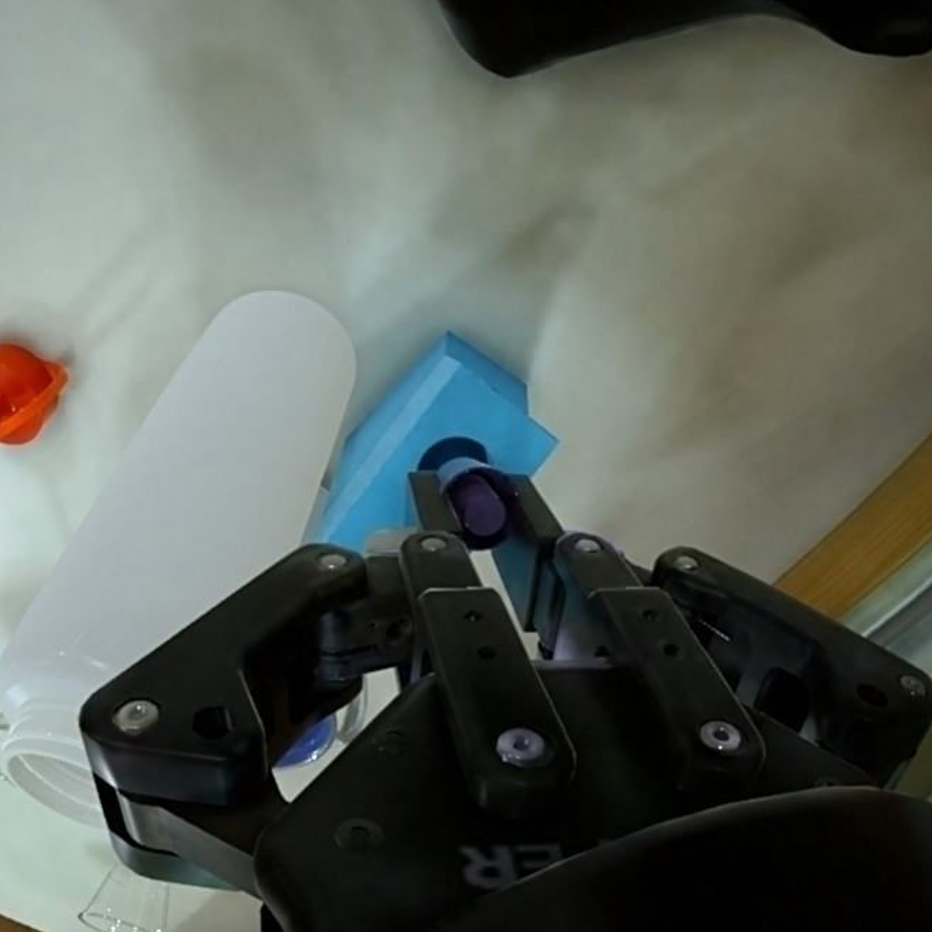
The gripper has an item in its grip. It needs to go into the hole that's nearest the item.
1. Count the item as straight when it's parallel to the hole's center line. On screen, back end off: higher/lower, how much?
Higher, 2°

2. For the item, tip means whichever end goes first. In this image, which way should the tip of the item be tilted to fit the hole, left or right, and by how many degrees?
Right, 3 degrees

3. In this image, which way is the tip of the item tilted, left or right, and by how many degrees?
Left, 3 degrees
